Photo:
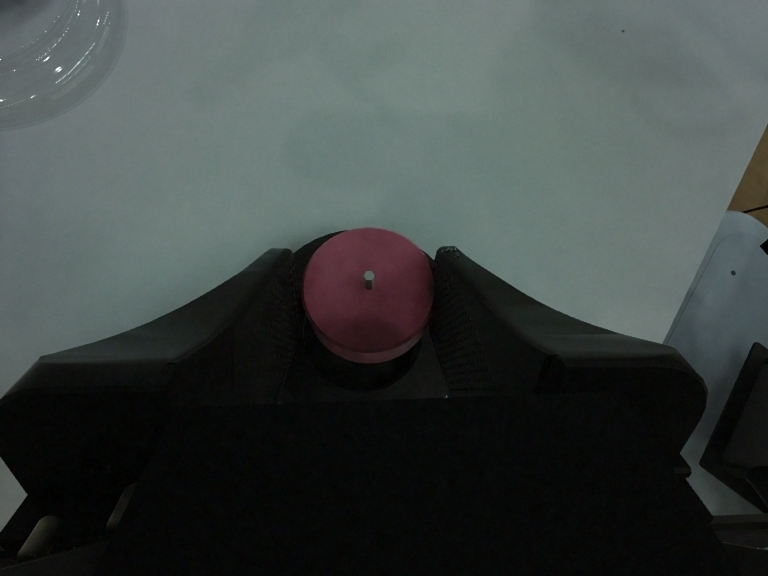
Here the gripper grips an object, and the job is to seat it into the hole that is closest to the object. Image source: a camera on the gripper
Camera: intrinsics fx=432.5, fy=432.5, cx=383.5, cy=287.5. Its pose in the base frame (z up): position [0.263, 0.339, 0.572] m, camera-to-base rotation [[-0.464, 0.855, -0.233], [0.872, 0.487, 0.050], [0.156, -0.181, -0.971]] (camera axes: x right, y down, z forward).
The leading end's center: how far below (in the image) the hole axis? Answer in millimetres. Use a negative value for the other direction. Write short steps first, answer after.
Leading end at (369, 303), hole at (364, 330)
Gap along the axis ≈ 8.9 mm
Pushed straight in, it lands at (366, 307)
Its miss has a component of 23.0 px toward the top of the picture
Scale that way ≈ 3.21 px/mm
Offset = 23.0 / 3.21 = 7.2 mm
Answer: -7.2
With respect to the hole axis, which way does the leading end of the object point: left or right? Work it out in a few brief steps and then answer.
Leading end at (369, 303)
20 mm back along its center line: (368, 275)
If it were straight, that would be at (379, 291)
The difference has a component of 10.6 px left
At about 3.99 px/mm, that's 10.6 / 3.99 = 2.7 mm
Its back end leans asin(2.7 / 20) = 8° that way, so its leading end points right
Answer: right
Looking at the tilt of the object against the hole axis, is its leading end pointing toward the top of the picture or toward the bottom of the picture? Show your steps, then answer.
Leading end at (369, 303)
20 mm back along its center line: (368, 275)
If it were straight, that would be at (379, 291)
The difference has a component of 16.0 px toward the top of the picture
At about 3.95 px/mm, that's 16.0 / 3.95 = 4.1 mm
Its back end leans asin(4.1 / 20) = 12° that way, so its leading end points toward the bottom of the picture
Answer: down
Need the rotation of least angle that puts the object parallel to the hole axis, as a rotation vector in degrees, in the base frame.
[-12, 7, 0]
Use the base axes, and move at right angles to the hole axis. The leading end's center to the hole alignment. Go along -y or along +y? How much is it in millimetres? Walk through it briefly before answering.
Move right ≈ -0.5 mm, along [-0.47, 0.88, 0.00]
Move toward the bottom of the picture ≈ 7.2 mm, along [0.88, 0.47, 0.00]
y: -0.5 × 0.88 + 7.2 × 0.47 = 2.9 mm
Answer: +y, 2.9 mm
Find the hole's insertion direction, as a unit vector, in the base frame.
[0.00, 0.00, -1.00]
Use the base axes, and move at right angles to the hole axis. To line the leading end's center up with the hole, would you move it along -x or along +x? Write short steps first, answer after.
Move right ≈ -0.5 mm, along [-0.47, 0.88, 0.00]
Move toward the bottom of the picture ≈ 7.2 mm, along [0.88, 0.47, 0.00]
x: -0.5 × -0.47 + 7.2 × 0.88 = 6.6 mm
Answer: +x
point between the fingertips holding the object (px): (369, 272)
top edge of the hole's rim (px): (364, 271)
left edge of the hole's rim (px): (302, 329)
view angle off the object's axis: 20 deg
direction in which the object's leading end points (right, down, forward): [-0.02, 0.38, 0.93]
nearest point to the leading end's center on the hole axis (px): (367, 327)
